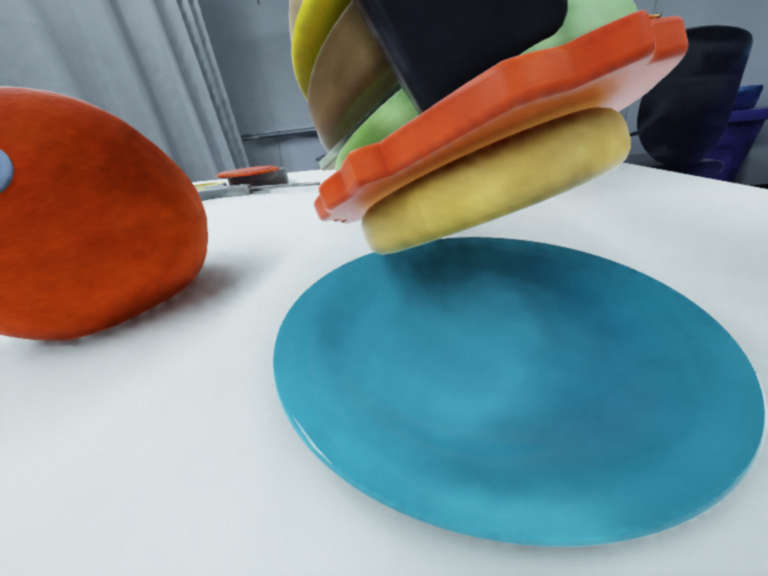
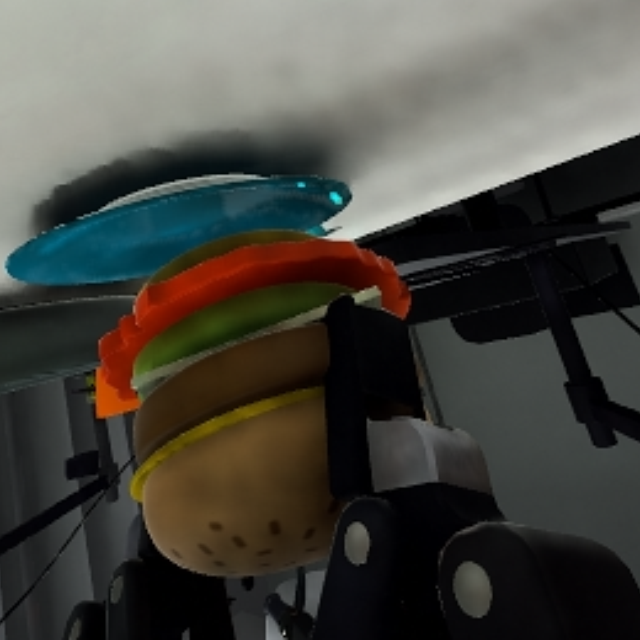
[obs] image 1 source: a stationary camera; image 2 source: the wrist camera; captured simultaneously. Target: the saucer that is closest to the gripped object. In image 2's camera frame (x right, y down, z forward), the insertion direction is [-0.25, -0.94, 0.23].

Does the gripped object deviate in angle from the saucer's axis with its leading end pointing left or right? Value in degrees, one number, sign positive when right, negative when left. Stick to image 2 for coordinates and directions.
1
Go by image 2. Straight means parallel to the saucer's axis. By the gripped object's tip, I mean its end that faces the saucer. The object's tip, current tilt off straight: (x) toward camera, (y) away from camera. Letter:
y
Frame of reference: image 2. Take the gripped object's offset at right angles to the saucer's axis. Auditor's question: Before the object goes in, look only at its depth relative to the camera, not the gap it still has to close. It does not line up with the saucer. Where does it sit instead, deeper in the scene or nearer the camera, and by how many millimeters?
Nearer the camera, 4.8 mm
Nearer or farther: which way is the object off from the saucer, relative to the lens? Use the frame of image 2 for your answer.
Nearer
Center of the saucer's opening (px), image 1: (468, 301)
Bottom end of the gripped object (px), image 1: (484, 218)
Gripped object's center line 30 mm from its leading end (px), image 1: (446, 101)
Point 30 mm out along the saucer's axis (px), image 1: (474, 181)
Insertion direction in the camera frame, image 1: [0.10, 0.87, 0.48]
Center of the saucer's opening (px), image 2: (193, 240)
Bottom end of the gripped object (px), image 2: (244, 289)
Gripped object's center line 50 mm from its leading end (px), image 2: (286, 479)
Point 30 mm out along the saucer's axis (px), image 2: (215, 340)
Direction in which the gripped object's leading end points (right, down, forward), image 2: [-0.25, -0.74, 0.62]
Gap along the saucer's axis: 18.5 mm
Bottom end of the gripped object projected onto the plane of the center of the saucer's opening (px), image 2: (230, 228)
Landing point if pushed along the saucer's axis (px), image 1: (479, 280)
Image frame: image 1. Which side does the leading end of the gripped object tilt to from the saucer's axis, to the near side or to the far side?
Near side
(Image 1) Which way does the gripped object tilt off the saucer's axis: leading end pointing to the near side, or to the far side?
Near side
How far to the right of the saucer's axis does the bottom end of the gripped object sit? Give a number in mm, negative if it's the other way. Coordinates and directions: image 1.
2.7
